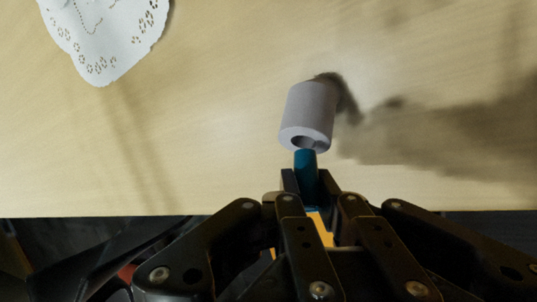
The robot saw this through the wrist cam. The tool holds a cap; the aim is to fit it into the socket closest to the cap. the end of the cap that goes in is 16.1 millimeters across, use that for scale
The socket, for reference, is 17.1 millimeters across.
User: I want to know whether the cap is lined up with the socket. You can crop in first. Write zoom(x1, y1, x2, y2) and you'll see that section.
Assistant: zoom(230, 100, 350, 220)
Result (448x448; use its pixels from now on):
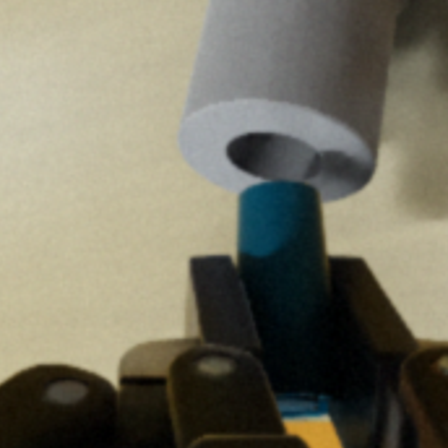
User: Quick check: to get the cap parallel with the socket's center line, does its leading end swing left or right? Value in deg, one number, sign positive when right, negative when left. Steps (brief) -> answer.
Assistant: Leading end at [279, 196]
30 mm back along its center line: [286, 372]
If it were straight, that would be at [249, 365]
The difference has a component of 37.9 px right
At about 6.52 px/mm, that's 37.9 / 6.52 = 5.8 mm
Its back end leans asin(5.8 / 30) = 11° that way, so its leading end points left
Final answer: 11
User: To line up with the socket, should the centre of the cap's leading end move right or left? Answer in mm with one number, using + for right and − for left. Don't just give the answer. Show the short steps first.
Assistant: Leading end at [279, 196], socket at [274, 158]
Gap along the axis ≈ 9.2 mm
Pushed straight in, it lands at [287, 149]
Its miss has a component of 11.2 px right
Scale that way ≈ 5.82 px/mm
Offset = 11.2 / 5.82 = 1.9 mm
Final answer: -1.9
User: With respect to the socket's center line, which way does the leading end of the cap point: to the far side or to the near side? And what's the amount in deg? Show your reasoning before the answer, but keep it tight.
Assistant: If it were straight, the cap would be seen about 63° from end-on
It's seen about 67° from end-on
Its back end leans 67 - 63 = 4° to the far side, so its leading end points to the near side
Final answer: near side, 4°
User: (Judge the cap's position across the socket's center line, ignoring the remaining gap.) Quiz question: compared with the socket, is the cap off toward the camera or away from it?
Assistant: Toward it
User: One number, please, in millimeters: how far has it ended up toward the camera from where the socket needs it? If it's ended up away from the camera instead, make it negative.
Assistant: +3.9 mm
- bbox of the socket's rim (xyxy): [226, 132, 323, 182]
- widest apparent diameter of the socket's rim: 98 px
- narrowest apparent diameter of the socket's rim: 48 px
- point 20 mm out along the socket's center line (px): [255, 261]
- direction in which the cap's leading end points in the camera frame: [0.02, -0.92, 0.40]
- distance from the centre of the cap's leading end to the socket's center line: 4.3 mm
